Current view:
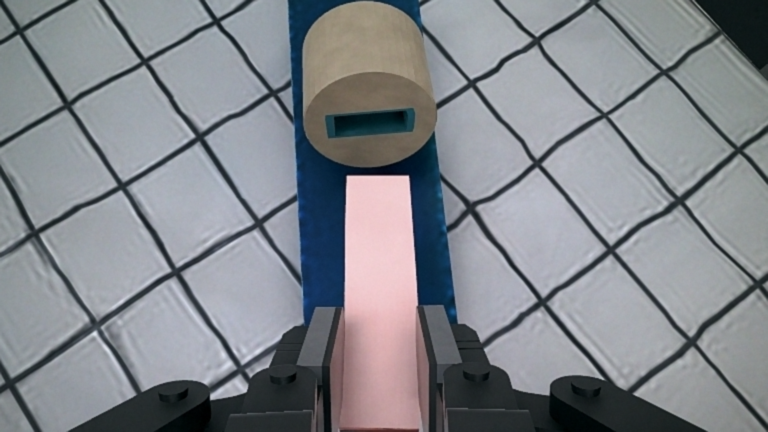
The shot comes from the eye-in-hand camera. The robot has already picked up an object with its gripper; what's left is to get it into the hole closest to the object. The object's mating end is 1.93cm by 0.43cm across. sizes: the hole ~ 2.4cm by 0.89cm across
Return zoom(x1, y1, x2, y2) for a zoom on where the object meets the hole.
zoom(230, 12, 650, 432)
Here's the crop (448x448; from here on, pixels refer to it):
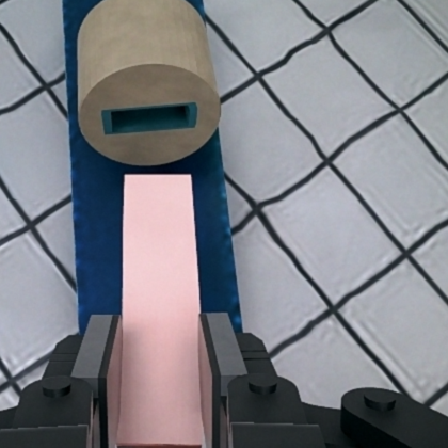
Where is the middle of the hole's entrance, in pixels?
(150, 119)
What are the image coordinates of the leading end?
(158, 177)
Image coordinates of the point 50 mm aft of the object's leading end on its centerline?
(160, 346)
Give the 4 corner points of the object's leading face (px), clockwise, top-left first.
(124, 174), (191, 173), (191, 180), (125, 181)
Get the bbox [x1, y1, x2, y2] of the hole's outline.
[109, 104, 189, 132]
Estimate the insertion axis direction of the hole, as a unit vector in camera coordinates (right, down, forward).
[-0.09, -0.80, 0.60]
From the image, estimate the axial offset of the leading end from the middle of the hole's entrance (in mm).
21 mm
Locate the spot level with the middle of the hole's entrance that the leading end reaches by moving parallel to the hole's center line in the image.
(152, 124)
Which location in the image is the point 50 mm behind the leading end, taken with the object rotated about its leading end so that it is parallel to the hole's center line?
(174, 336)
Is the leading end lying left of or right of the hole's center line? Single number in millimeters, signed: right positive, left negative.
1
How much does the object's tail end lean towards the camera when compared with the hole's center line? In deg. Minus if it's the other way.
-6
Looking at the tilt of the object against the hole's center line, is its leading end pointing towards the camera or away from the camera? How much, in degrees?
towards, 6 degrees
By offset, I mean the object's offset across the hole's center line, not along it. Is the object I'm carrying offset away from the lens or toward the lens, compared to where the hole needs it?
It's offset away from the lens.
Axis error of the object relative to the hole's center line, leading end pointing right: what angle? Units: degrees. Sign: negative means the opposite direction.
4
